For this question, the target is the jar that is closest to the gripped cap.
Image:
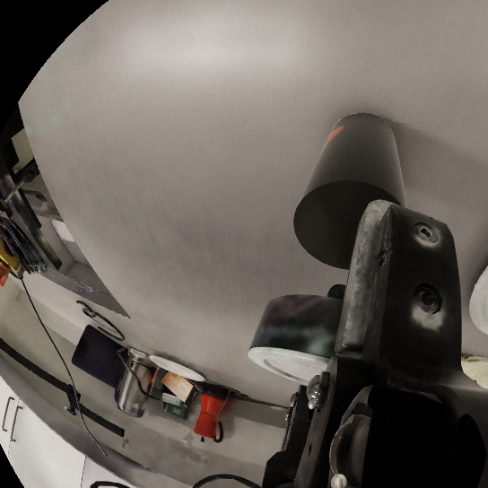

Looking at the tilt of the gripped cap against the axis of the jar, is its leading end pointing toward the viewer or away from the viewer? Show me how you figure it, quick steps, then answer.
If it were straight, the gripped cap would be seen about 64° from end-on
It's seen about 71° from end-on
Its tail end leans 71 - 64 = 7° away from the viewer, so its leading end points toward the viewer
Answer: Toward
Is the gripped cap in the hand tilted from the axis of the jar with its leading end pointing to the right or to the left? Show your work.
Leading end at (337, 334)
10 mm back along its center line: (328, 370)
If it were straight, that would be at (332, 370)
The difference has a component of 3.8 px to the left
At about 4.01 px/mm, that's 3.8 / 4.01 = 0.9 mm
Its tail end leans asin(0.9 / 10) = 5° that way, so its leading end points to the right
Answer: Right
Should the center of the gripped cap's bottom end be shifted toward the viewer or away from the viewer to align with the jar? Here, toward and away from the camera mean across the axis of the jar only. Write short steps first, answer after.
Leading end at (337, 334), jar at (350, 232)
Gap along the axis ≈ 36.8 mm
Pushed straight on, it lands at (350, 239)
Its miss has a component of 7.5 px away from the viewer
Scale that way ≈ 2.14 px/mm
Offset = 7.5 / 2.14 = 3.5 mm
Answer: Toward
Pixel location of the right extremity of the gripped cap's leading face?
(410, 350)
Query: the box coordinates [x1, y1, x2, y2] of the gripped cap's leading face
[264, 294, 414, 358]
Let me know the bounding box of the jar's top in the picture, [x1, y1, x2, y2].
[293, 181, 410, 270]
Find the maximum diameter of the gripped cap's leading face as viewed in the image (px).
154 px
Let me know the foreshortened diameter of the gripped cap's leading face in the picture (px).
55 px
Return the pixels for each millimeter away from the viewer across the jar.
2.2
